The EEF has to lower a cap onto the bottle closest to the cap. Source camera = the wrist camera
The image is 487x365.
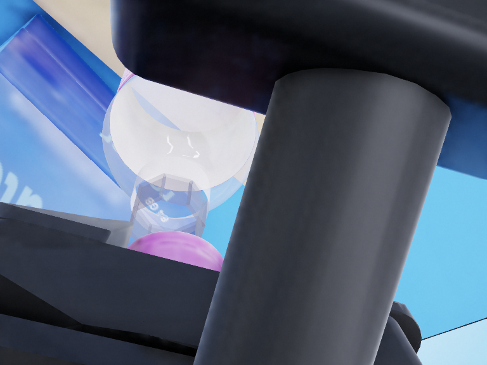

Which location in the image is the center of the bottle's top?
(166,228)

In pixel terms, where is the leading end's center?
(173,269)

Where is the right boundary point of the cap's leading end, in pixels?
(225,276)

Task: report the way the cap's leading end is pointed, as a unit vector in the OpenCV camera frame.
[0.00, -0.60, 0.80]

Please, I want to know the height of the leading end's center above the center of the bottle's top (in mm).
21 mm

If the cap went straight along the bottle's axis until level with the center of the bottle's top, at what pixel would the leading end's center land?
(179,224)

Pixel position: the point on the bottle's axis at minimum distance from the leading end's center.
(158,273)

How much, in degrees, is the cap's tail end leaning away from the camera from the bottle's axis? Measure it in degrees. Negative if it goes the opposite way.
3

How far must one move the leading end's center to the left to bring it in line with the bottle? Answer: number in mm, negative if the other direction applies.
4

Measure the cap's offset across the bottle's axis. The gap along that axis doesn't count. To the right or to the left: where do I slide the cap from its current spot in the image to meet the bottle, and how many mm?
To the left, 4 mm

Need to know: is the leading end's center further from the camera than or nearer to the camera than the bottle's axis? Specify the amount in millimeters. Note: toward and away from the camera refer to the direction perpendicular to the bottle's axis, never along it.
nearer, 2 mm
